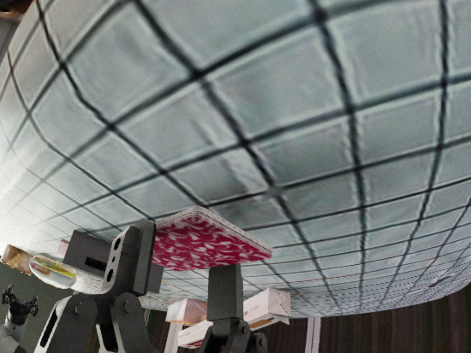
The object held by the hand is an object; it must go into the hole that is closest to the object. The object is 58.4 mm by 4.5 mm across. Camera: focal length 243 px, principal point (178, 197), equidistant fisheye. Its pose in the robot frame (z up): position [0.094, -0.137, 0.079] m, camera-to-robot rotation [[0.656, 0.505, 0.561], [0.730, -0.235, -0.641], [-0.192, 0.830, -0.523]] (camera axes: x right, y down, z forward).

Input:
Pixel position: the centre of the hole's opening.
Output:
(113, 270)
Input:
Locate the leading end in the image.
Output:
(146, 257)
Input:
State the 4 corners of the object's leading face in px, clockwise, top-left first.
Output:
(113, 240), (177, 265), (175, 271), (112, 246)
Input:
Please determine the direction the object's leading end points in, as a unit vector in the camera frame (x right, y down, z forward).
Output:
[-0.60, 0.30, 0.74]
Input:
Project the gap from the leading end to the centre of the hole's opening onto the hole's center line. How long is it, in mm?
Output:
Unclear at this size: roughly 66 to 93 mm. A closer look would help.
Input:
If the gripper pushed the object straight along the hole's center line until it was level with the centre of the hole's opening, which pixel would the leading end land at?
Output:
(116, 271)
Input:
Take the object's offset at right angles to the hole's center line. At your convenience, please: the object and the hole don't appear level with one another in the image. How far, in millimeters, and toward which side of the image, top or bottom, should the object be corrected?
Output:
Toward the top, 2.8 mm
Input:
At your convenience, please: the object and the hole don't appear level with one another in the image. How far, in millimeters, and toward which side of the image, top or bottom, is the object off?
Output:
Toward the bottom, 2.8 mm
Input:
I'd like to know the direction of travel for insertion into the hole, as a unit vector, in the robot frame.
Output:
[0.34, -0.94, 0.00]
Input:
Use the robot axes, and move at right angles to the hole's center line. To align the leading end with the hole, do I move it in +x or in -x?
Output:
-x
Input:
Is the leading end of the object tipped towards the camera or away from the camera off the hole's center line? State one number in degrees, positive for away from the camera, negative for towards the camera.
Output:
-6
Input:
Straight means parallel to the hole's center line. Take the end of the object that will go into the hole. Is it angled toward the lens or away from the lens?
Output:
Toward the lens
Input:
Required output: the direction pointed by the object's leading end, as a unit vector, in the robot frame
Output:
[0.18, -0.98, -0.03]
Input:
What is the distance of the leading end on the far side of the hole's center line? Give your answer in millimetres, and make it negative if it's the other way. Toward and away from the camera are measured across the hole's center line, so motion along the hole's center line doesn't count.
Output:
+2.2
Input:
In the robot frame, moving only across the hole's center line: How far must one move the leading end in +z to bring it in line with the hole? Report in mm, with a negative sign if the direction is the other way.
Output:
-0.5
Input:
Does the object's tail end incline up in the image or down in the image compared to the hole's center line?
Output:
down
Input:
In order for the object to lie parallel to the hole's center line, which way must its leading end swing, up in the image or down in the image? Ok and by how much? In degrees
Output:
8° down
